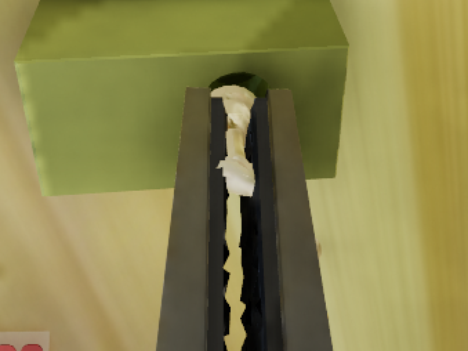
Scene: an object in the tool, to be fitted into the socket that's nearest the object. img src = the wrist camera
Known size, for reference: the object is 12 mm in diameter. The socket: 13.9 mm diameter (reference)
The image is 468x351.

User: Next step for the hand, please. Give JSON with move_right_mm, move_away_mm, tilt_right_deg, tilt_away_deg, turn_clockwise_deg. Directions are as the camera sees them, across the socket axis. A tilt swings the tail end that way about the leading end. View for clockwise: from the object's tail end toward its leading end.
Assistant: {"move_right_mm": 1.8, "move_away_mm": 0.4, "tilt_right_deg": -1, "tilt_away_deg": 16, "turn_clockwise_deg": 0}
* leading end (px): (230, 115)
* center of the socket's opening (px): (238, 101)
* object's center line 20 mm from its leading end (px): (237, 170)
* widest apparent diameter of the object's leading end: 65 px
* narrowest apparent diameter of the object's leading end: 60 px
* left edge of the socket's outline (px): (202, 106)
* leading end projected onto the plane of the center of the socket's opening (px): (229, 101)
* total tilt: 16 degrees
